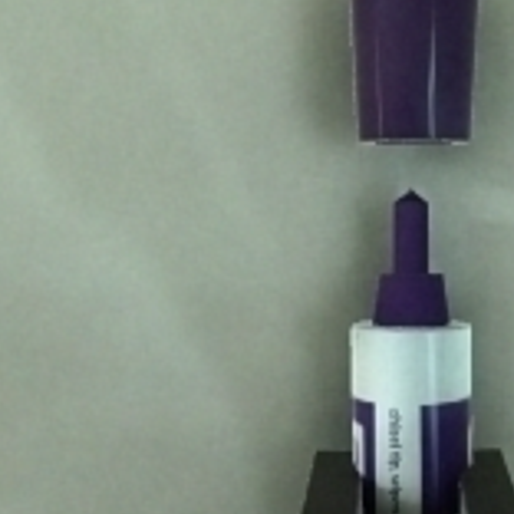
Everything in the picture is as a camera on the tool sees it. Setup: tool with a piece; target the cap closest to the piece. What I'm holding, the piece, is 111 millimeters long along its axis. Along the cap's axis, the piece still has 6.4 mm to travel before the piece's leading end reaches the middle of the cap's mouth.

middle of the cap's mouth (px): [414, 142]
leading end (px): [410, 188]
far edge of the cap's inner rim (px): [414, 144]
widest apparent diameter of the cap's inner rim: 81 px
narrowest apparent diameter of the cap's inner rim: 4 px
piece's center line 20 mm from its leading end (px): [411, 330]
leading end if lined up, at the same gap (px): [414, 189]
